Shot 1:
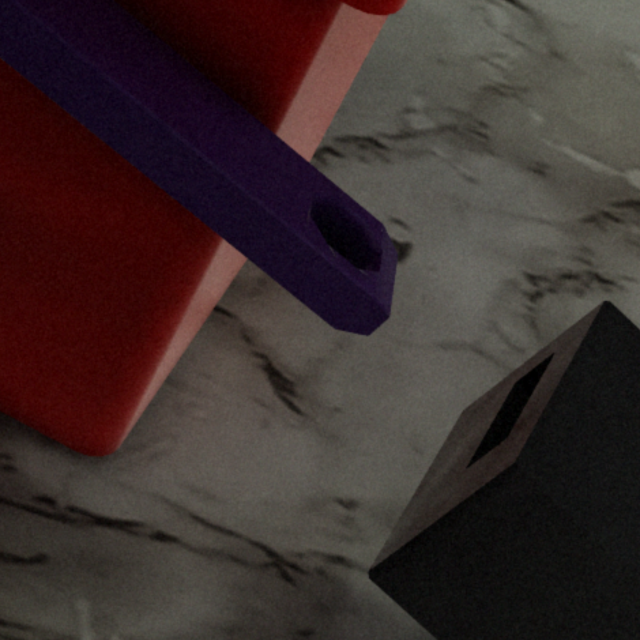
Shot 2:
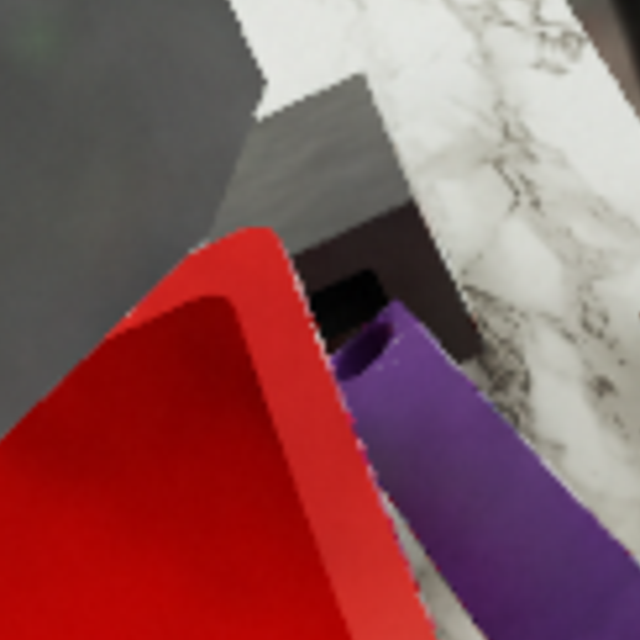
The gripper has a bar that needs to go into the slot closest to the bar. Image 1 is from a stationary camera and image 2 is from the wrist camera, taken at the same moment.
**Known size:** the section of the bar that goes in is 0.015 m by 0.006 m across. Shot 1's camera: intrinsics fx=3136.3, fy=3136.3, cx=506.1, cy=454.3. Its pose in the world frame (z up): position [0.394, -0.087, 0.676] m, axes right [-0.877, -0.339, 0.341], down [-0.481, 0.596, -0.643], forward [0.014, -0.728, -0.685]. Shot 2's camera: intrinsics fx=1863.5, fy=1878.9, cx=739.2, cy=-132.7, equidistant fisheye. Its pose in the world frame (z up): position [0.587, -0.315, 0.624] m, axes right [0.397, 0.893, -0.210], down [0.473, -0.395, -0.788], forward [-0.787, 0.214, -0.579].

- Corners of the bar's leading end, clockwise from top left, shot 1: x=374, y=277, x=403, y=250, x=394, y=316, x=364, y=343
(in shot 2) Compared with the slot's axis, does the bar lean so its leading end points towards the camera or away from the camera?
Away
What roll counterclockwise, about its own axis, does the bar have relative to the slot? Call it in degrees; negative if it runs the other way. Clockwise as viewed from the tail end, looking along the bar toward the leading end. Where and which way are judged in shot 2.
+15
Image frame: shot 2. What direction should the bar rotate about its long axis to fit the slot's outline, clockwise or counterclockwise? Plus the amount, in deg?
Clockwise, 15 degrees
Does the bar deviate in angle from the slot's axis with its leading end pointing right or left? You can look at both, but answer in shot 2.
Left
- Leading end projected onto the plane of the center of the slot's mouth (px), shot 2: x=344, y=286
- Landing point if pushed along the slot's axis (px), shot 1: x=514, y=417
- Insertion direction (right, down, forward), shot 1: [0.72, 0.66, 0.21]
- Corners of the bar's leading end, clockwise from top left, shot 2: x=310, y=370, x=389, y=298, x=412, y=322, x=334, y=395
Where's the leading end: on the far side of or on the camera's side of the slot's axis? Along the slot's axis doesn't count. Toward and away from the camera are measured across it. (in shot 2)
Camera's side
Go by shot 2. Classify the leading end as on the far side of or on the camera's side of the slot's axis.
Camera's side
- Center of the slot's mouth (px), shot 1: x=511, y=409
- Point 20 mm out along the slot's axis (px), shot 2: x=345, y=377
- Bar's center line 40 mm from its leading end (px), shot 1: x=90, y=55
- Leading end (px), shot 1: x=384, y=296
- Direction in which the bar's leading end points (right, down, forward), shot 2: [-0.42, -0.07, 0.90]
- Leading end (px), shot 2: x=361, y=346
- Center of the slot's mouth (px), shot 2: x=328, y=313
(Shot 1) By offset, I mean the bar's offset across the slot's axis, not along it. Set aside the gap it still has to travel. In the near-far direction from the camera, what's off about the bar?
It's too near the camera.
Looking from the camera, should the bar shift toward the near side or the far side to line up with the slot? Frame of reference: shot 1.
Far side
